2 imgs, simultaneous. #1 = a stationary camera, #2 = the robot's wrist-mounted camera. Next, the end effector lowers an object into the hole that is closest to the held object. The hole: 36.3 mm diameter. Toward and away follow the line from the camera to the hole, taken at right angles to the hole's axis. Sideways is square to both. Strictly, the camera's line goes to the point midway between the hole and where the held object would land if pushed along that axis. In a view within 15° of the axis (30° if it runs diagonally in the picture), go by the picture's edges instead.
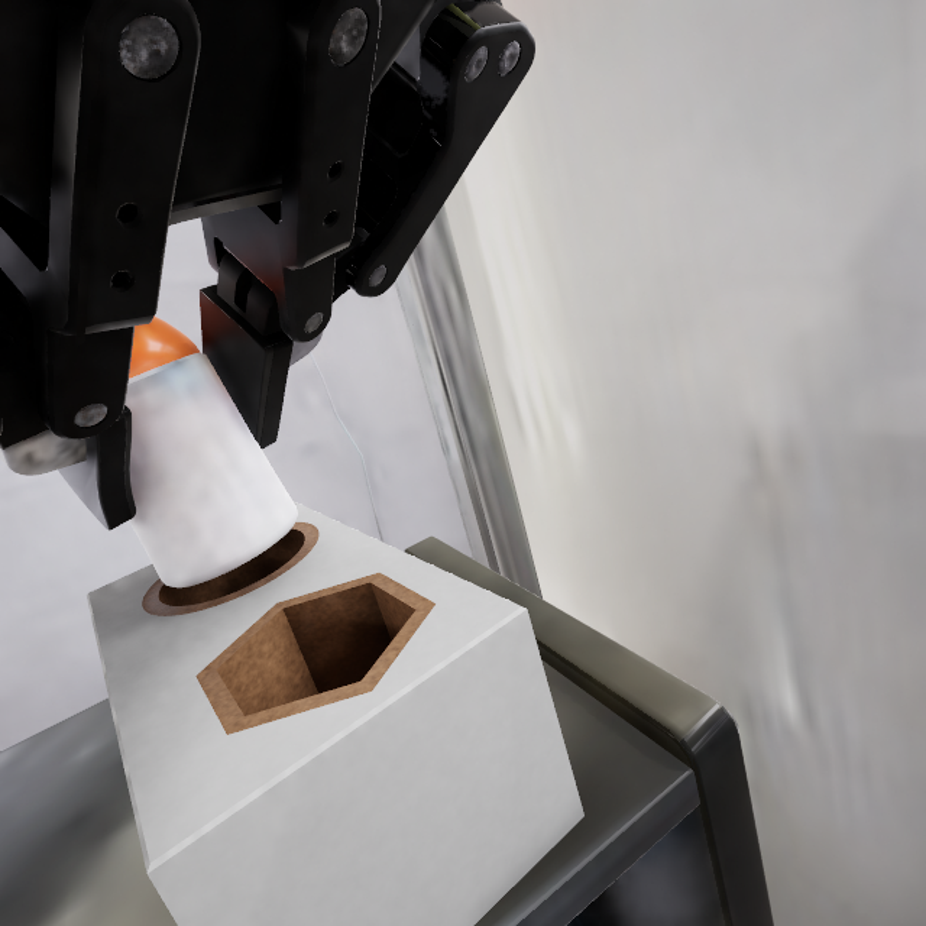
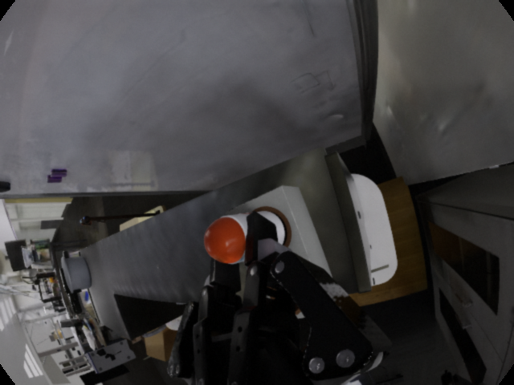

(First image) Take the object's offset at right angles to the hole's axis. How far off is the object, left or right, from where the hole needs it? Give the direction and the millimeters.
2 mm right
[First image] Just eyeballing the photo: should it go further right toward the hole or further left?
It should go further left.
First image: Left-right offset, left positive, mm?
-2 mm
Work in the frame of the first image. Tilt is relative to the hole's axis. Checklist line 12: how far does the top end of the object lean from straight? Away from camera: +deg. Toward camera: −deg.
4°
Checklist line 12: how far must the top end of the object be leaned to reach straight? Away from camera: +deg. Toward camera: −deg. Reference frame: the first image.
-4°
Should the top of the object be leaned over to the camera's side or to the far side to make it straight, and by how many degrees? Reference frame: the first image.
To the camera's side, 4 degrees.
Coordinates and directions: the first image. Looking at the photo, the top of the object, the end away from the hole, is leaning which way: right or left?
left
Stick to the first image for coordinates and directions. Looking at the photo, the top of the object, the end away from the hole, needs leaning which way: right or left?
right
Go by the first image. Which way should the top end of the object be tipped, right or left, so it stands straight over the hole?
It should be tipped right.
